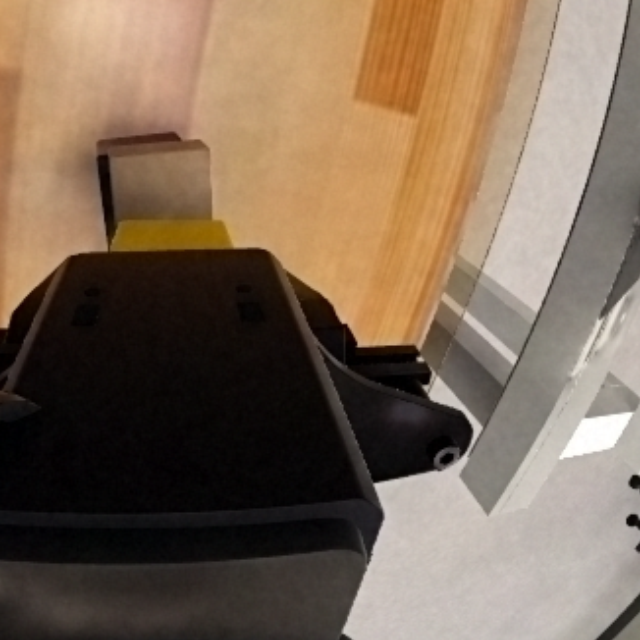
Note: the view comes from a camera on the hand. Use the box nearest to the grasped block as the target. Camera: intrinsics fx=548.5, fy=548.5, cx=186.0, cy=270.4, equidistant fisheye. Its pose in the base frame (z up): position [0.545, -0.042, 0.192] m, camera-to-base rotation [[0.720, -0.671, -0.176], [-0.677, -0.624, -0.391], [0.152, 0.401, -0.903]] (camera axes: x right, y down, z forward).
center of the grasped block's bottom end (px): [172, 272]
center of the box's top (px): [166, 251]
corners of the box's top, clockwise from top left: [107, 156], [211, 147], [216, 333], [127, 344]
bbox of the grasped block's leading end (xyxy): [119, 219, 224, 323]
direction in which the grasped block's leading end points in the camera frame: [-0.03, -0.31, 0.95]
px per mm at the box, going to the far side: 3.2
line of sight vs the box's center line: 23°
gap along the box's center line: 15 mm
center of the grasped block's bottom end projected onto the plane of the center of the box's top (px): [165, 252]
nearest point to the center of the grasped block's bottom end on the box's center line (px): [172, 272]
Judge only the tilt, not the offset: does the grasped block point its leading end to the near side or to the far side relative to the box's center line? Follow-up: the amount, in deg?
7° to the far side
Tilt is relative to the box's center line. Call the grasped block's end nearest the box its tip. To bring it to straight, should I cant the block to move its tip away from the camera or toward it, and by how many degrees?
Tip toward the camera, 7°
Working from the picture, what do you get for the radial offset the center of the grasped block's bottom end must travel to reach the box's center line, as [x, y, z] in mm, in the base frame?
[0.2, 0.0, 0.0]
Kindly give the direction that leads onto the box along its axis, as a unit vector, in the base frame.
[0.00, 0.00, -1.00]
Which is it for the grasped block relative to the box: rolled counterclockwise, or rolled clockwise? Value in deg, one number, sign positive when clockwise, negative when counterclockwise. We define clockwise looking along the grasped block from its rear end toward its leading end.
3
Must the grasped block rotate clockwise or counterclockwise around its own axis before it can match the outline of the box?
counterclockwise
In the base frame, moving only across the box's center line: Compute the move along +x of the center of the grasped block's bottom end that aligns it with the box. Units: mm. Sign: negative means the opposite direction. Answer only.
0
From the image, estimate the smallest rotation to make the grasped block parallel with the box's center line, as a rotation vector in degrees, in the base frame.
[9, 1, 0]
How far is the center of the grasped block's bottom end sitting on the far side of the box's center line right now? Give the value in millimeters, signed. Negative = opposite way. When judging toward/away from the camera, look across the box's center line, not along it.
0
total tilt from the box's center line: 9°
